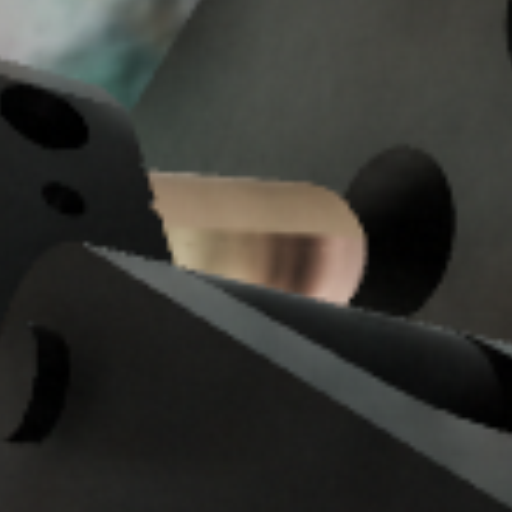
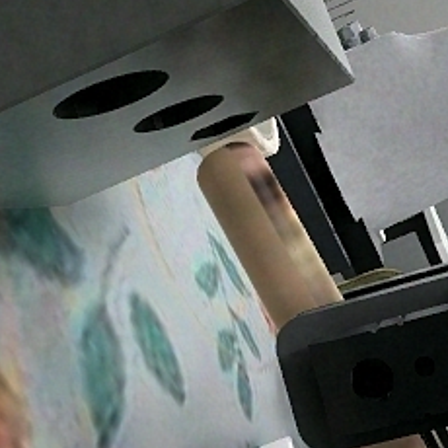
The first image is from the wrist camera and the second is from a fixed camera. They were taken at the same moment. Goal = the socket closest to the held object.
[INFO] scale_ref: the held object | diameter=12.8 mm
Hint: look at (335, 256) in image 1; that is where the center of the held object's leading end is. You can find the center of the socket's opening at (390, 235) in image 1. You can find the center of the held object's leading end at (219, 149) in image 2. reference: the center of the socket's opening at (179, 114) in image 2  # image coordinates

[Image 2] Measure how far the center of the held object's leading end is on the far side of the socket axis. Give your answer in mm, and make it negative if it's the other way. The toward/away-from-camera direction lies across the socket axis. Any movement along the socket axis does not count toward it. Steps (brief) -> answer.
Image 2: leading end at (219, 149), socket at (179, 114)
Image 1: leading end at (335, 256), socket at (390, 235)
Let g be the gap along the axis, d the offset away from image 2's camera, and s the offset to the right in image 2
s ≈ 4.4 mm
In image 2 it looks 8.4 mm out along the axis: 0.98 g + 0.21 d = 8.4
In image 1 it looks 2.7 mm across the axis (down is positive): 0.58 d + 0.82 s = 2.7
Solving: g = 8.9 mm, d = -1.6 mm
Answer: -1.6

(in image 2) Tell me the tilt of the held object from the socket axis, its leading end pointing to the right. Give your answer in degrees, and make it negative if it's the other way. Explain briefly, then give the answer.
Leading end at (219, 149)
30 mm back along its center line: (300, 297)
If it were straight, that would be at (280, 306)
The difference has a component of 22.1 px to the right
At about 5.72 px/mm, that's 22.1 / 5.72 = 3.9 mm
Its tail end leans asin(3.9 / 30) = 7° that way, so its leading end points to the left
Answer: -7

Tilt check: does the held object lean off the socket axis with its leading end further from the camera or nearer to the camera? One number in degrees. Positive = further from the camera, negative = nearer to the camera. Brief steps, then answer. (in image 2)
If it were straight, the held object would be seen about 81° from end-on
It's seen about 79° from end-on
Its tail end leans 81 - 79 = 2° nearer to the camera, so its leading end points further from the camera
Answer: 2
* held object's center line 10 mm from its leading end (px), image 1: (252, 252)
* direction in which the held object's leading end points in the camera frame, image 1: [0.85, 0.03, 0.53]
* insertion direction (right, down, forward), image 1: [0.89, 0.12, 0.44]
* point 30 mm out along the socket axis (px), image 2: (238, 268)
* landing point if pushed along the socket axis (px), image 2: (201, 103)
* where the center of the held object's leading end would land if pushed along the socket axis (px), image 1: (411, 268)

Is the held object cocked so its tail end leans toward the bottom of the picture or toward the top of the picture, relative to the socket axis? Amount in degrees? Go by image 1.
5° down

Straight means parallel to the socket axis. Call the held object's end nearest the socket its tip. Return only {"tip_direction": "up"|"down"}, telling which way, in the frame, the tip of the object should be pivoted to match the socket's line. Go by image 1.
{"tip_direction": "down"}

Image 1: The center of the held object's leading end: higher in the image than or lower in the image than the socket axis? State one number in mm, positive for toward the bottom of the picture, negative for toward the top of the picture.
2.8

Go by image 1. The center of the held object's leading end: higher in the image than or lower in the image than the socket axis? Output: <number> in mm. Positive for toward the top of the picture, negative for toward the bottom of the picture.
-2.8

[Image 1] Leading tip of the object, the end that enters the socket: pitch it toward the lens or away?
Toward the lens

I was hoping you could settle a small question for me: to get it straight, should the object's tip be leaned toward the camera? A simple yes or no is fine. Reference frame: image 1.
Yes
